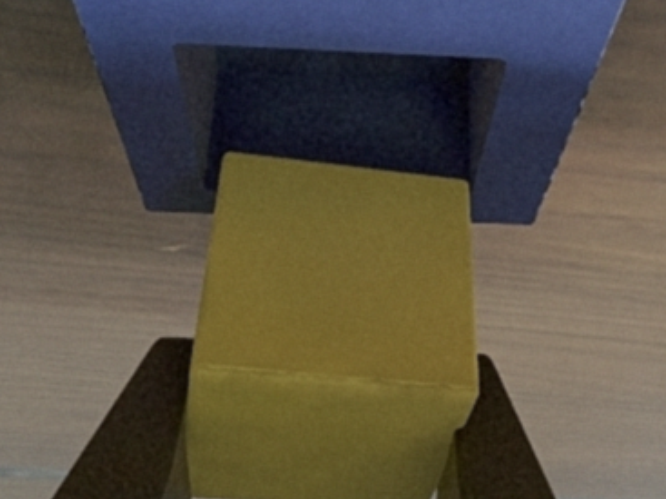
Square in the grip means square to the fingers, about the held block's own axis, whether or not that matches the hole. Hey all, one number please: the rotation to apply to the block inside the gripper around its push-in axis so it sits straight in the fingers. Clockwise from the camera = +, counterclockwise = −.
-5°

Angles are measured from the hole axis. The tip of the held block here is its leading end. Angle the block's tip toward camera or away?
toward

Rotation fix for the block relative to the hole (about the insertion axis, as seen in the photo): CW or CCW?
CCW

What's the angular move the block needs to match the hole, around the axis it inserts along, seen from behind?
7 degrees counterclockwise

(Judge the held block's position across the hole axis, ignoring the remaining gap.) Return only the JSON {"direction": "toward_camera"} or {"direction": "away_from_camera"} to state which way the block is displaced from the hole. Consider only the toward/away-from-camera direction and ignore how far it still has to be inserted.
{"direction": "away_from_camera"}
